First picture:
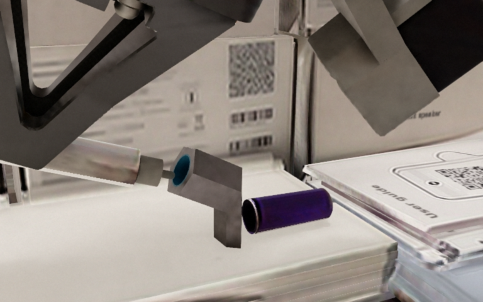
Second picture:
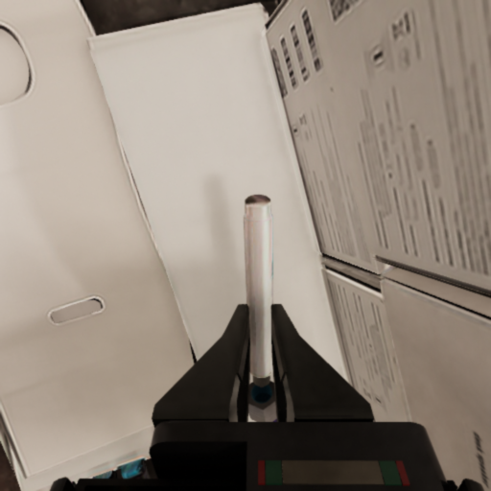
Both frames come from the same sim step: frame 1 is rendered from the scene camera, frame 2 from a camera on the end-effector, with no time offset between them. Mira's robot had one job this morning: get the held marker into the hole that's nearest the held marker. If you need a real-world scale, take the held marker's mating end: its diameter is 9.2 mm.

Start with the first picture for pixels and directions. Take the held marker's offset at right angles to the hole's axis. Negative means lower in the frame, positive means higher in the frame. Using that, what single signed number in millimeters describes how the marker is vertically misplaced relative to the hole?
-2.5 mm
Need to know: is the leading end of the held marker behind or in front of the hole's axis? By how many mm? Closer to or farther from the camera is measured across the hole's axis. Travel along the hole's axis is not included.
behind, 1.7 mm
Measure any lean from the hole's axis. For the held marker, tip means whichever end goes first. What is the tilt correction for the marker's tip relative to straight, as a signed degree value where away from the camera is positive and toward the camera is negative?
+11°
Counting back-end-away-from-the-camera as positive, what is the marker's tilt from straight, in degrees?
11 degrees
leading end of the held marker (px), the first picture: [174, 176]
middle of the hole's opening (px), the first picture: [181, 170]
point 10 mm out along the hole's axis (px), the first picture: [154, 160]
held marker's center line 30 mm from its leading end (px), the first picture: [83, 158]
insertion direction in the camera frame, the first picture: [0.80, 0.34, 0.50]
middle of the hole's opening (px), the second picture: [261, 392]
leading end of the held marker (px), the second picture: [261, 386]
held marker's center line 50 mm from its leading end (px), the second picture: [260, 311]
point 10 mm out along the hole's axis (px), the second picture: [259, 383]
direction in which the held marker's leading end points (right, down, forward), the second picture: [0.04, 0.89, 0.45]
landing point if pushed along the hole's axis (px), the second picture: [261, 387]
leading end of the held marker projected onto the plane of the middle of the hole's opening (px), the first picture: [176, 176]
